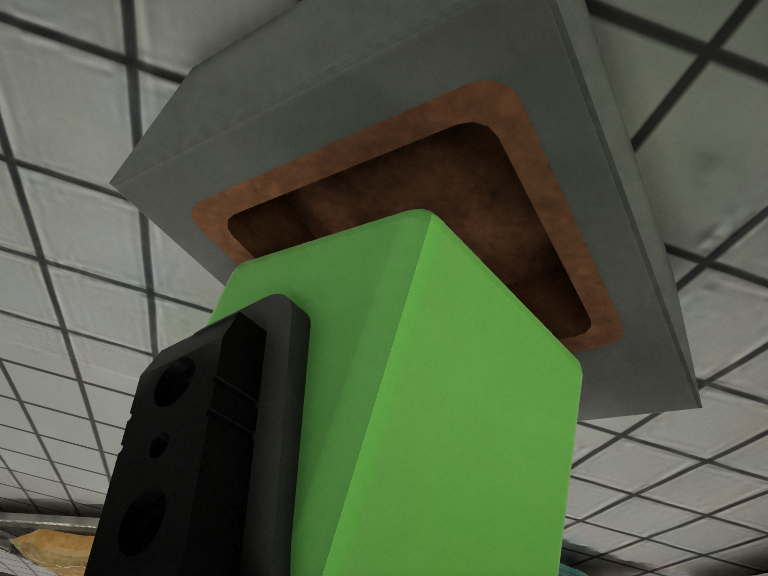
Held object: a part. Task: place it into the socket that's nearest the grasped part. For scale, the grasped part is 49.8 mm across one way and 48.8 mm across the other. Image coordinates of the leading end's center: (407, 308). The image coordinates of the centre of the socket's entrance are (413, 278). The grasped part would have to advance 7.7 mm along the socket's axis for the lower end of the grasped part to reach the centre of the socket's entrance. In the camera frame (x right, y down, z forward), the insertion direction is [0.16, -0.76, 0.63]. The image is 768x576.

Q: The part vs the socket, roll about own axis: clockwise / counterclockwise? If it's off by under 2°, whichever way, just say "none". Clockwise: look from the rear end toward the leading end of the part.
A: Counterclockwise

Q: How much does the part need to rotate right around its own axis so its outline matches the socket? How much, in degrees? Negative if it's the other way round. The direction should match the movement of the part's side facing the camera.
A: 7.9

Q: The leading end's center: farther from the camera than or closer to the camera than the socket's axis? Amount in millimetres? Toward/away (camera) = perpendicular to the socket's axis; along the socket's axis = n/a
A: Closer, 0.3 mm

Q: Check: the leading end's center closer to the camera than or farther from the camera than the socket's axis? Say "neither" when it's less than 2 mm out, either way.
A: neither

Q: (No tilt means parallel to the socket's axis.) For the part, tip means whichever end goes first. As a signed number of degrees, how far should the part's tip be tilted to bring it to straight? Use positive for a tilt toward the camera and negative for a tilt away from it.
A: -10.3°

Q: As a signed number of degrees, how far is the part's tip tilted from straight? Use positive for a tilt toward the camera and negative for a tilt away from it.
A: +10.3°

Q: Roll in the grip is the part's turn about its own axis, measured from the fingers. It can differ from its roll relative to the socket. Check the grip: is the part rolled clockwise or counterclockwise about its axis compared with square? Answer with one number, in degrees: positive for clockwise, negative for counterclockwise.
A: -7.9
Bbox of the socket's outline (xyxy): [217, 112, 597, 373]
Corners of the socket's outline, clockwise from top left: (217, 221), (485, 112), (597, 332), (371, 373)
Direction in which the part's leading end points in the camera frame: [0.28, -0.84, 0.47]
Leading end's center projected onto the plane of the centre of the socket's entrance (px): (413, 277)
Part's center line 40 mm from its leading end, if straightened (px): (369, 529)
